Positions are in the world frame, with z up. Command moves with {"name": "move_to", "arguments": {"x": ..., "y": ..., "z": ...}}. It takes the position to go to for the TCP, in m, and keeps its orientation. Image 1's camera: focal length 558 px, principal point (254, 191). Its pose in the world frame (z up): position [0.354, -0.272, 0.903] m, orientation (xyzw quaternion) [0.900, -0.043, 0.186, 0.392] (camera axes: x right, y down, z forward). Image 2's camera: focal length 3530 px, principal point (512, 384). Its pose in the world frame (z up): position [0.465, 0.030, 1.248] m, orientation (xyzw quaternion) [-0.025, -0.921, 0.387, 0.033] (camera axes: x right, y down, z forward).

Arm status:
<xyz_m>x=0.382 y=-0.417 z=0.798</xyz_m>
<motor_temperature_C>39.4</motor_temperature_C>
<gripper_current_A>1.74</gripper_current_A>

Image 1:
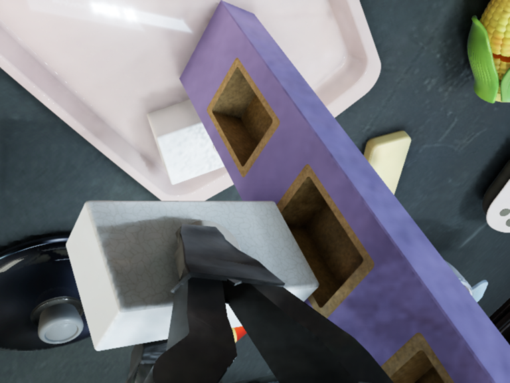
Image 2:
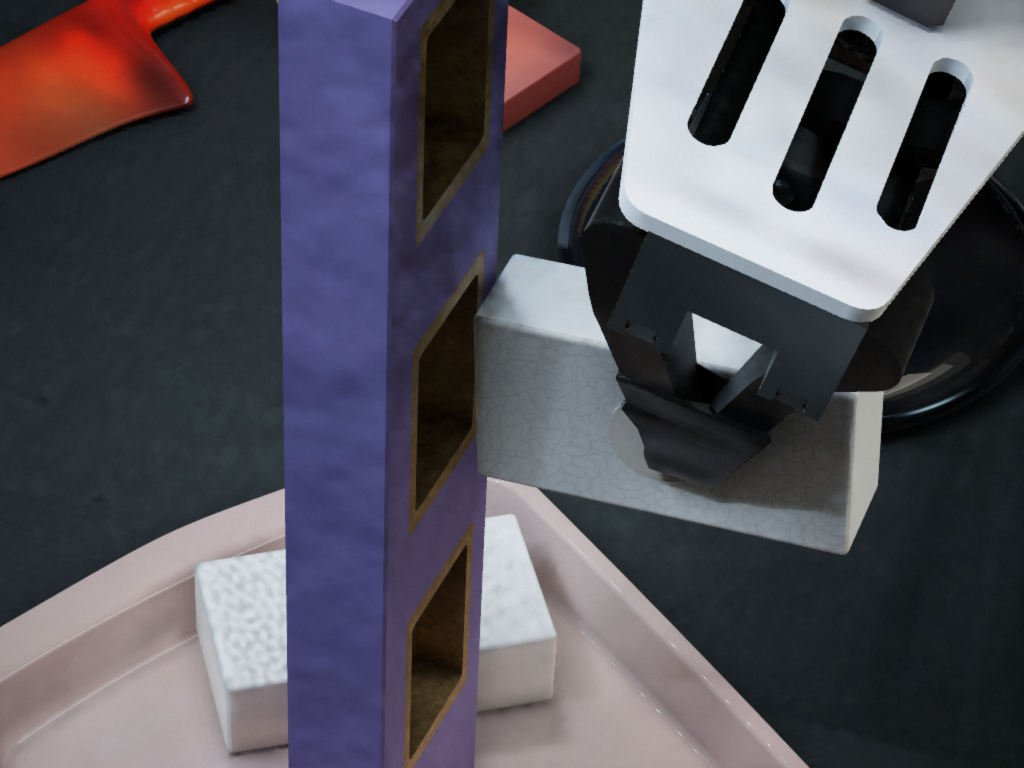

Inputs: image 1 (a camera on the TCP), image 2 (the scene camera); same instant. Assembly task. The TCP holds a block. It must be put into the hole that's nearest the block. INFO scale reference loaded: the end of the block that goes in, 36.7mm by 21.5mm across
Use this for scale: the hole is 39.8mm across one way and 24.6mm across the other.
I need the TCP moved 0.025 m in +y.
{"name": "move_to", "arguments": {"x": 0.382, "y": -0.392, "z": 0.798}}
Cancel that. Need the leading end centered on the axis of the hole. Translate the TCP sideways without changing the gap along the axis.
{"name": "move_to", "arguments": {"x": 0.389, "y": -0.404, "z": 0.802}}
